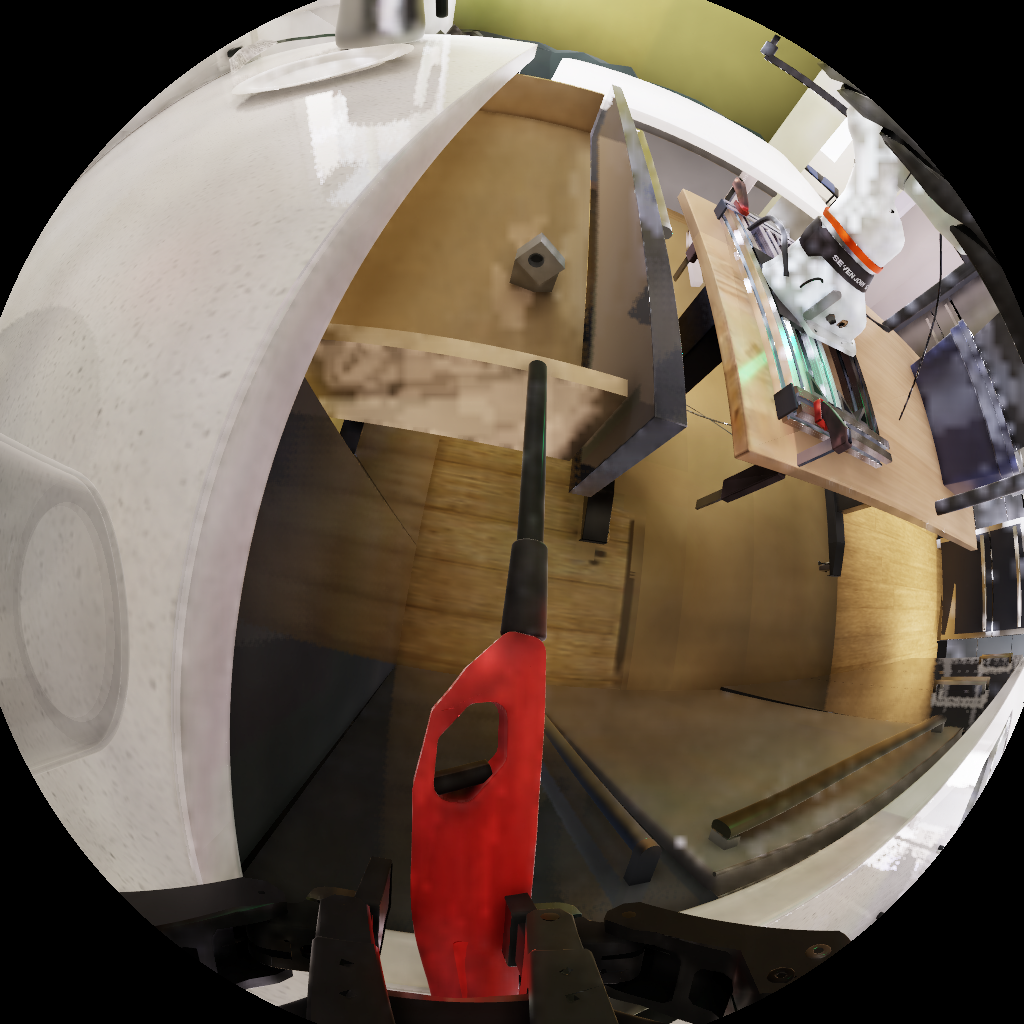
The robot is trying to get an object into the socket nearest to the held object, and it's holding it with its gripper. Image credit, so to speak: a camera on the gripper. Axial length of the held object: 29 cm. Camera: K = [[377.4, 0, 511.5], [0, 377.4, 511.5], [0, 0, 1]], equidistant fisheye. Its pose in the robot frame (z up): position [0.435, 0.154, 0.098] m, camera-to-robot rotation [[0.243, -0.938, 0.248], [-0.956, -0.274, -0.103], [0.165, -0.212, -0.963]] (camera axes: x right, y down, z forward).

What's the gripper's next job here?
Shift the object 6.6 mm left and 1.4 mm toward the camera. Then guide it straight in.

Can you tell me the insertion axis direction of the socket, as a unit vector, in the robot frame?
[0.95, 0.10, -0.30]

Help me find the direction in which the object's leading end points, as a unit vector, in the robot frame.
[0.95, 0.11, -0.29]

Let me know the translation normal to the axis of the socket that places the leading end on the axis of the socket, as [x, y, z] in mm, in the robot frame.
[-0.6, 6.7, 0.3]

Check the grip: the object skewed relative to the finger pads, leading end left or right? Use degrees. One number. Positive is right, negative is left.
1

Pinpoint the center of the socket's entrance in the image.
(536, 260)

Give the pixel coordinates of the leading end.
(537, 366)

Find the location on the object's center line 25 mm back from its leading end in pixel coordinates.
(536, 397)

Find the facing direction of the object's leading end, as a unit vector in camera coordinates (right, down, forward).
[0.08, -0.86, 0.51]

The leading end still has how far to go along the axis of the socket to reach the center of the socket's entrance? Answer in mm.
Hard to tell at this size: roughly 143 to 179 mm. A closer look would settle it.

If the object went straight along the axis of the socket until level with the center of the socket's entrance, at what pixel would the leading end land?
(543, 262)

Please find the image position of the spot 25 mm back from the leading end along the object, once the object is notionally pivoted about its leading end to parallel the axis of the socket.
(535, 397)
